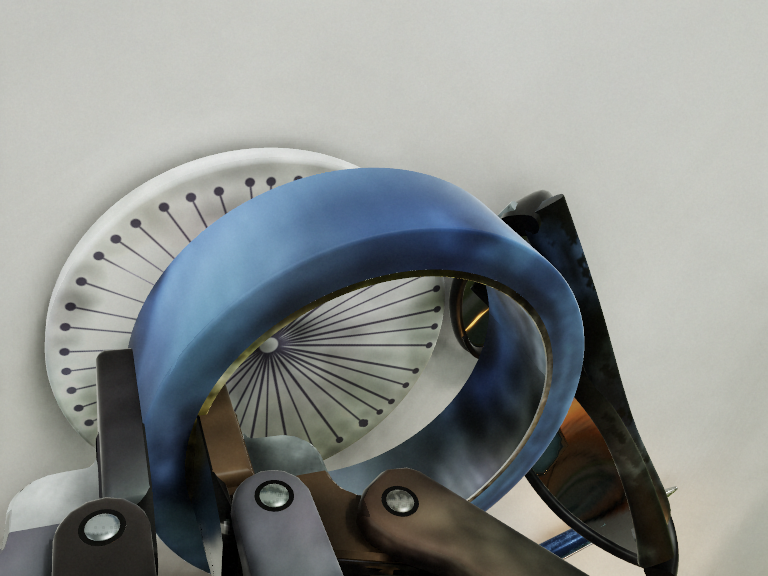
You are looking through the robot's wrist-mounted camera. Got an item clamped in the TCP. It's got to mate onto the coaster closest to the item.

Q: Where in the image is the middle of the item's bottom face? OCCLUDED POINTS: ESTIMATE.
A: (345, 358)
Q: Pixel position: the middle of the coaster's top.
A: (267, 346)
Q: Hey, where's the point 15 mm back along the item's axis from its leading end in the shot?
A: (368, 402)
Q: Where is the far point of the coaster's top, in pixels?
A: (325, 461)
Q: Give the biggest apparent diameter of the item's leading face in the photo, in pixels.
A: 418
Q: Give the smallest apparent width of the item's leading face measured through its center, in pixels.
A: 307
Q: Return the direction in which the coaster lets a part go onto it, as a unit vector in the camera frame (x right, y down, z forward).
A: [-0.37, -0.52, 0.77]
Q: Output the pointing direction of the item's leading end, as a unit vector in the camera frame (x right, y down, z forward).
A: [-0.37, -0.54, 0.76]
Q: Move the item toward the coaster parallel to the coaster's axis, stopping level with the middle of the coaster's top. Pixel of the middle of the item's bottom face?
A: (317, 304)
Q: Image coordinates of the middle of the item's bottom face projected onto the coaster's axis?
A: (290, 405)
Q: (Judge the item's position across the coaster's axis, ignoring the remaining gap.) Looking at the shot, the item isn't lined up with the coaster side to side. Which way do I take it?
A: Left
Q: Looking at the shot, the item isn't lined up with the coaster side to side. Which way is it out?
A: Right
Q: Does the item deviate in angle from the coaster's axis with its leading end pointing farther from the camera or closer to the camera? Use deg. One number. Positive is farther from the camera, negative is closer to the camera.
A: -1
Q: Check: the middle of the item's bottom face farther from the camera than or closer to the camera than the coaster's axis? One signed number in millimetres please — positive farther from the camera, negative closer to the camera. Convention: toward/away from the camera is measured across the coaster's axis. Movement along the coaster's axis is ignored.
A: -5.9
